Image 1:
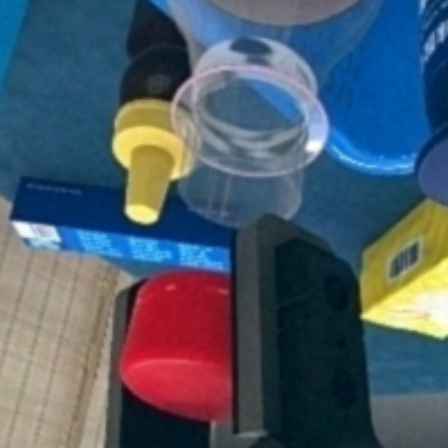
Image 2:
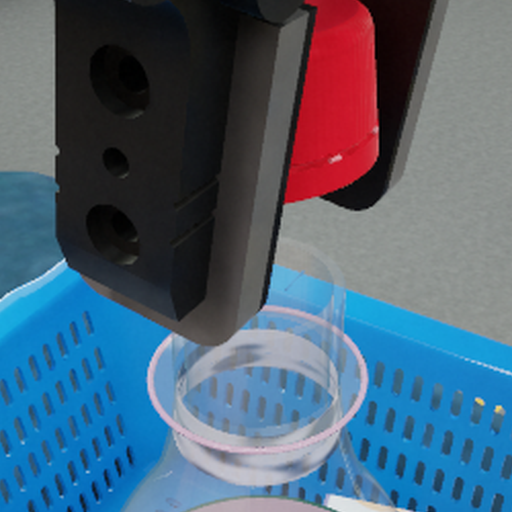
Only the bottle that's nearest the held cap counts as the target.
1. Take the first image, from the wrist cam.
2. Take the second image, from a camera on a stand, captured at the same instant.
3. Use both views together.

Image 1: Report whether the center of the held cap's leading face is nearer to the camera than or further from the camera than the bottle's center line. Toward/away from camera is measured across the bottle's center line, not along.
Further

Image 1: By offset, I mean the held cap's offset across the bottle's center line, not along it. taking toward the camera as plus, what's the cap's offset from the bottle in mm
-6.3 mm

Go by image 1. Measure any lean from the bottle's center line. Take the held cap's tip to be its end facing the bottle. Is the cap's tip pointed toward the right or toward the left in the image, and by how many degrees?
Toward the right, 3°

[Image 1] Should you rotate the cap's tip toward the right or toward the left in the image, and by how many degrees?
Toward the left, 3°

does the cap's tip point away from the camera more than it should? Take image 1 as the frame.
yes

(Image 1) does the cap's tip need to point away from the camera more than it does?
no

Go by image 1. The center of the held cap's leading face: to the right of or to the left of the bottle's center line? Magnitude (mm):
1.4 mm left

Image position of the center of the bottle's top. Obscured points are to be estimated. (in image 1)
(239, 195)

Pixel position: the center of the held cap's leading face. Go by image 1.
(214, 315)

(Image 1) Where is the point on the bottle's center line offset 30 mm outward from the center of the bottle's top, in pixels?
(219, 335)

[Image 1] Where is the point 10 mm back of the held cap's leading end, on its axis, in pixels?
(204, 360)

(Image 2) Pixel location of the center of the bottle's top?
(257, 283)

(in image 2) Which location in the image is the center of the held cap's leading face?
(250, 155)

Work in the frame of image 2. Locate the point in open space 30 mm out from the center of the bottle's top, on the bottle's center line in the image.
(255, 84)

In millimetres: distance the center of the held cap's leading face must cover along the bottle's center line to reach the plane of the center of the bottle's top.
23.8 mm

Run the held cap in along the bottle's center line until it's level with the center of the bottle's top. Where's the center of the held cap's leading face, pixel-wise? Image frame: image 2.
(252, 312)

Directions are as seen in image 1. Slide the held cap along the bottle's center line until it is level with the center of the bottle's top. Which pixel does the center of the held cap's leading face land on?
(230, 211)

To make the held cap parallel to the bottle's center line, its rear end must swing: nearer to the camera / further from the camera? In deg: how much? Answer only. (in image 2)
8° nearer
